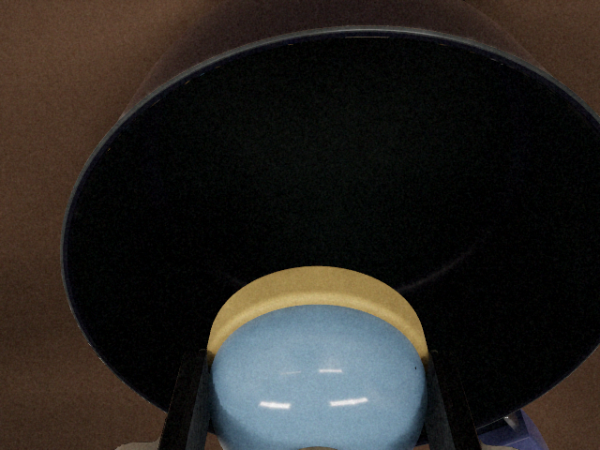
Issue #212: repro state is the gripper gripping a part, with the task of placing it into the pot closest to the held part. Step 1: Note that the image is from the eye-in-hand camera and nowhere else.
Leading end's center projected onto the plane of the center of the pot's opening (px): [315, 328]
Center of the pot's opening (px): [346, 308]
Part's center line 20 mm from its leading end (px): [317, 403]
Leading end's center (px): [316, 349]
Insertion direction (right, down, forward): [0.00, -0.61, 0.79]
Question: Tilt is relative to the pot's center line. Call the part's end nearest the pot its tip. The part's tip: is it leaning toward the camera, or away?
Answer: away
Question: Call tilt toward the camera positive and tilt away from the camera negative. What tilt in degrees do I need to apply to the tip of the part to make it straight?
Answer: +5°
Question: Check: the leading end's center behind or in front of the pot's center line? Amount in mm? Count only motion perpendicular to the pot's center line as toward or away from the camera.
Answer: 8 mm behind
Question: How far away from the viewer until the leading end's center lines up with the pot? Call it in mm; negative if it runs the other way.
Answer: -8
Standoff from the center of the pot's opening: 8 mm
